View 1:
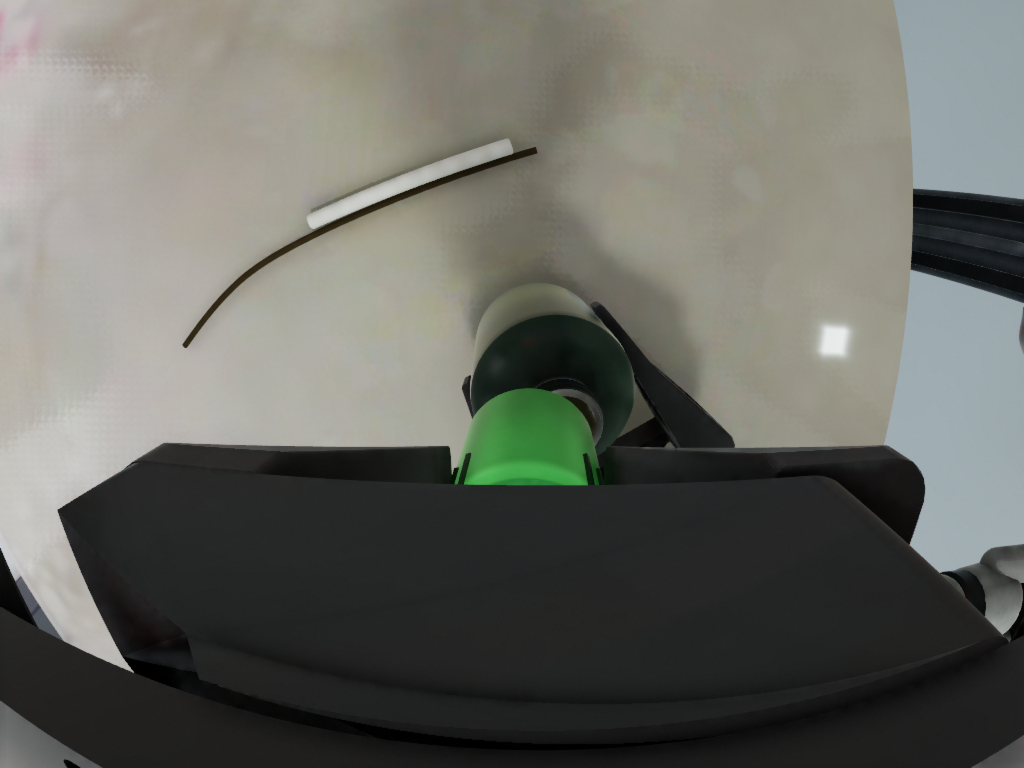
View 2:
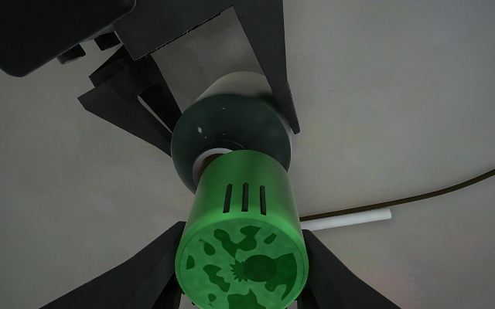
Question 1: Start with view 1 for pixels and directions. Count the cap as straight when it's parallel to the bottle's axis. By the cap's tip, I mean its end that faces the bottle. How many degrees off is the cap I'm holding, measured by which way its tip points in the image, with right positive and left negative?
5°
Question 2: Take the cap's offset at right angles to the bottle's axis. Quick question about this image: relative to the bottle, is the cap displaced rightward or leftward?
It's displaced leftward.
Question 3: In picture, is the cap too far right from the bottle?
No
